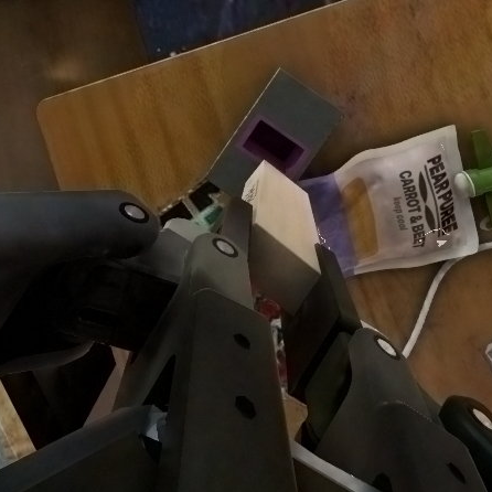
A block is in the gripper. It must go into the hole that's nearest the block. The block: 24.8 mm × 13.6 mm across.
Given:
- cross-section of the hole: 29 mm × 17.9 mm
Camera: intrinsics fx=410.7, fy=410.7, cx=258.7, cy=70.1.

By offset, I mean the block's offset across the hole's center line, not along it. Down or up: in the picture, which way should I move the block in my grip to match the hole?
up

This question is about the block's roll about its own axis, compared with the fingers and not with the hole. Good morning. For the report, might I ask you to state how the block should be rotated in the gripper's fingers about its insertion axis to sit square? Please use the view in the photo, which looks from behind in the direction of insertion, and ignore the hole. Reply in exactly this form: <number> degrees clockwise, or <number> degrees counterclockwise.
7 degrees counterclockwise

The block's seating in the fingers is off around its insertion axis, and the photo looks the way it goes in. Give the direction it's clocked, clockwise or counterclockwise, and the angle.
clockwise, 7°

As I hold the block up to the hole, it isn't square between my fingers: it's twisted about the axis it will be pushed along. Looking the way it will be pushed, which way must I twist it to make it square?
Counterclockwise

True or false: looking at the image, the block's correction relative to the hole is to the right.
False

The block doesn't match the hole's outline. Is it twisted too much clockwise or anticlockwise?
clockwise
